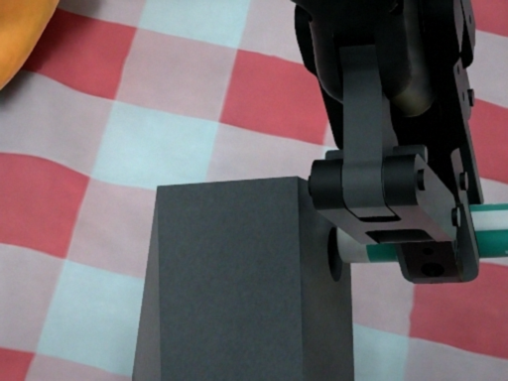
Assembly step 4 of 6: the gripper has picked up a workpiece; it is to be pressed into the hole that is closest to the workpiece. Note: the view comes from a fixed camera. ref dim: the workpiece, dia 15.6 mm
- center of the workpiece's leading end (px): (341, 238)
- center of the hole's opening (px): (335, 254)
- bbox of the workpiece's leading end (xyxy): [335, 213, 346, 263]
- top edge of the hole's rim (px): (333, 226)
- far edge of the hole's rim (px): (342, 253)
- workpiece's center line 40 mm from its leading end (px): (476, 231)
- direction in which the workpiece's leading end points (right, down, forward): [-0.96, 0.06, 0.28]
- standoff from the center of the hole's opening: 2.2 mm
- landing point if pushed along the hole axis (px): (333, 238)
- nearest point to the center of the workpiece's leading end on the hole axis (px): (342, 254)
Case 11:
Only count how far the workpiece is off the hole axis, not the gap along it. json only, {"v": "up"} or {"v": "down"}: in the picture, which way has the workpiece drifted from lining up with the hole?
{"v": "up"}
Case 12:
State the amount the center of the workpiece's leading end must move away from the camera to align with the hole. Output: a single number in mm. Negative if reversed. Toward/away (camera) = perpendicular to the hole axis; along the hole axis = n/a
+0.3
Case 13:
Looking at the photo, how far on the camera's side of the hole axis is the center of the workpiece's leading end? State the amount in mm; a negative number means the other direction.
+0.3
